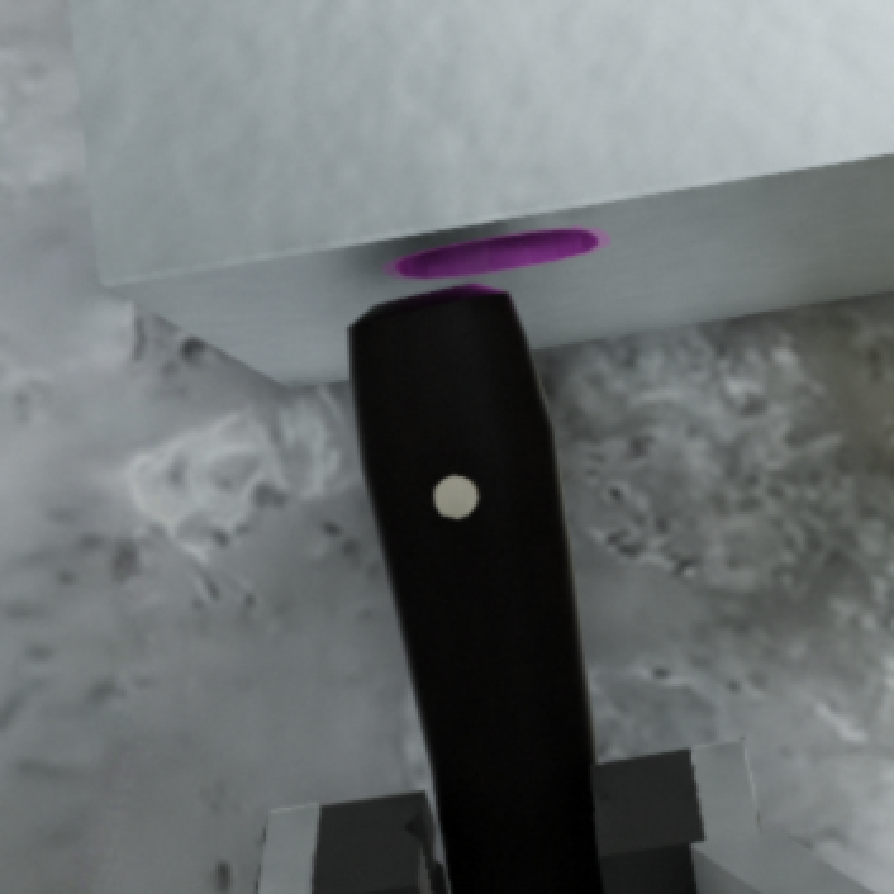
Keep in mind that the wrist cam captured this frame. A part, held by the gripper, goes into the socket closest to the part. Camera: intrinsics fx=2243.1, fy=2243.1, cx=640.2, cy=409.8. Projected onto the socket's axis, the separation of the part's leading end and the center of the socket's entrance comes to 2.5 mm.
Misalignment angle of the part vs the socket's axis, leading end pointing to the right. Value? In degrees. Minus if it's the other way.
-1.0
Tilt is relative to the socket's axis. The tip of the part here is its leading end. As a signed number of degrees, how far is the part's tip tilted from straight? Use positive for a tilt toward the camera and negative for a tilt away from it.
+10.2°
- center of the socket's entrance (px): (497, 254)
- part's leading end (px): (433, 289)
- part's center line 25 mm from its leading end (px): (472, 551)
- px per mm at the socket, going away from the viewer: 2.5
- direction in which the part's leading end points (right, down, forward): [-0.15, -0.99, -0.02]
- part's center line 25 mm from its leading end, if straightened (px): (467, 551)
